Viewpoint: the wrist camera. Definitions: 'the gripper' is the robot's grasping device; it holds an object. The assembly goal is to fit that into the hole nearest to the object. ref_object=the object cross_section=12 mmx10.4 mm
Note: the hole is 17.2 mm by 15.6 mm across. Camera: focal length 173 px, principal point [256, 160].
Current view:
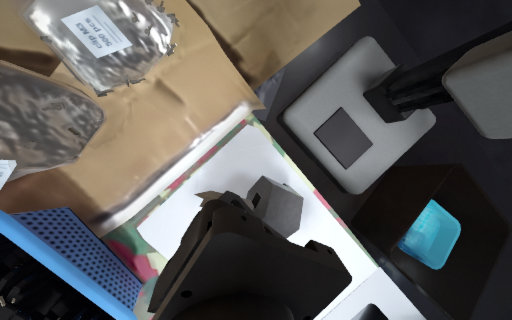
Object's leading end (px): [249, 207]
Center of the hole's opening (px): [255, 201]
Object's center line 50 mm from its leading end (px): [203, 198]
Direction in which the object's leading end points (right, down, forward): [0.76, 0.32, 0.56]
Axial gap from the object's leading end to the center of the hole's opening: 0.25 cm
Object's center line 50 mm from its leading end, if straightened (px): [203, 190]
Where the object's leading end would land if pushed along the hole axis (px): [251, 208]
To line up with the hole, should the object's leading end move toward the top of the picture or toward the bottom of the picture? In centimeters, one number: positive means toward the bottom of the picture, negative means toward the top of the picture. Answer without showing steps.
-0.76
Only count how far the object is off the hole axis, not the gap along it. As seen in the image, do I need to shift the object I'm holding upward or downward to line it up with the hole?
upward
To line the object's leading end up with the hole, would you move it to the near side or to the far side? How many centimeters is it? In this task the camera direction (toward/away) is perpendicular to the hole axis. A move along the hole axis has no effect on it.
Unclear from this view: probably between 1.00 cm to the near side and 0.00 cm. I'd look again from closer, or from another side.
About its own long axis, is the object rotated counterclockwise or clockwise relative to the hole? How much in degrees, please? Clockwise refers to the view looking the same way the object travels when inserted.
Unclear from this view: probably between 28.0° clockwise and 10.0° counterclockwise. I'd look again from closer, or from another side.
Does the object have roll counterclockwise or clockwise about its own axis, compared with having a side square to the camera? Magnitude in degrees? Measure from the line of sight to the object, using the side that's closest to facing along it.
Unclear from this view: probably between 65.0° clockwise and 27.0° clockwise. I'd look again from closer, or from another side.
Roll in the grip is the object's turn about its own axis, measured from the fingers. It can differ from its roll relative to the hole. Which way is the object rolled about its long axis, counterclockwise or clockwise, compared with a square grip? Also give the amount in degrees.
Hard to tell from this view: somewhere between 5.0° clockwise and 33.0° counterclockwise. A closer look or another angle would help.
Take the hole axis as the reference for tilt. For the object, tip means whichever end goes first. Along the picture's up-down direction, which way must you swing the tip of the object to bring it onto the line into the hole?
Downward
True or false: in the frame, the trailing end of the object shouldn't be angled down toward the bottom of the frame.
True
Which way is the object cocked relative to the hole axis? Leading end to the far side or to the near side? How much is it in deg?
Far side, 13.3°
